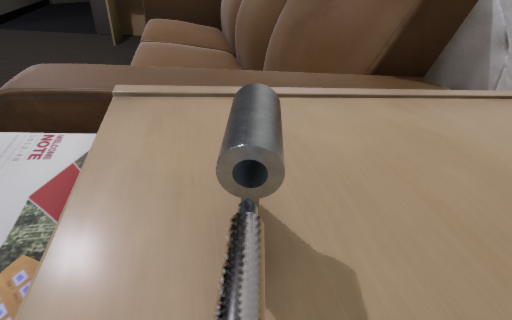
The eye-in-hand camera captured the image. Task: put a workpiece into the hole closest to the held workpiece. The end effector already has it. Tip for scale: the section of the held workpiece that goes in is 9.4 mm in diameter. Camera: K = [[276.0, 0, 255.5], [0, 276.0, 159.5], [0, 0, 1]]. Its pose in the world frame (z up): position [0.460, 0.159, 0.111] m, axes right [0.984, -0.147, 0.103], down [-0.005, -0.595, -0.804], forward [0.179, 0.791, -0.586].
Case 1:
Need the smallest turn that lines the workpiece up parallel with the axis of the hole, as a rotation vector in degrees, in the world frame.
[9, -2, 0]

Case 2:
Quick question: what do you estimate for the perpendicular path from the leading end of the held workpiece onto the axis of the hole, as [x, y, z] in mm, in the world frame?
[-0.2, 0.0, 5.4]

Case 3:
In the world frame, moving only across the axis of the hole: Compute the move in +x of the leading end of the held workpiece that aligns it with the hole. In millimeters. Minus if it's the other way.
0

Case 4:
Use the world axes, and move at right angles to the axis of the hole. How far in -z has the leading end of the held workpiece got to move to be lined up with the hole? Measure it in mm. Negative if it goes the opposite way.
-5

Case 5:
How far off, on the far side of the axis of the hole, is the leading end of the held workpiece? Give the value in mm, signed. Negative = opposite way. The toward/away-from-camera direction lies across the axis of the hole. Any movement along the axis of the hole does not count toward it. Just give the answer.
5

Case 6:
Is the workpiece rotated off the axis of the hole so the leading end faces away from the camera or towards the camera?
Away

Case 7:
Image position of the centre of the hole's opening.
(250, 174)

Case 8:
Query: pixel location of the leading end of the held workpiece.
(248, 199)

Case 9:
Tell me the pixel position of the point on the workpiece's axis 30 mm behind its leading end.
(241, 285)

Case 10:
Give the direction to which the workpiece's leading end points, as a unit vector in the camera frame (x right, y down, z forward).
[0.02, -0.45, 0.89]

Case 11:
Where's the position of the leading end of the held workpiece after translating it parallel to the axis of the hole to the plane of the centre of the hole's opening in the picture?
(249, 187)

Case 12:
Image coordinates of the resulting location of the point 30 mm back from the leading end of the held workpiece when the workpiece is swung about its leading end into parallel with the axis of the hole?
(238, 299)

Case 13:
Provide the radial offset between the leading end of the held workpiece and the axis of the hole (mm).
5 mm
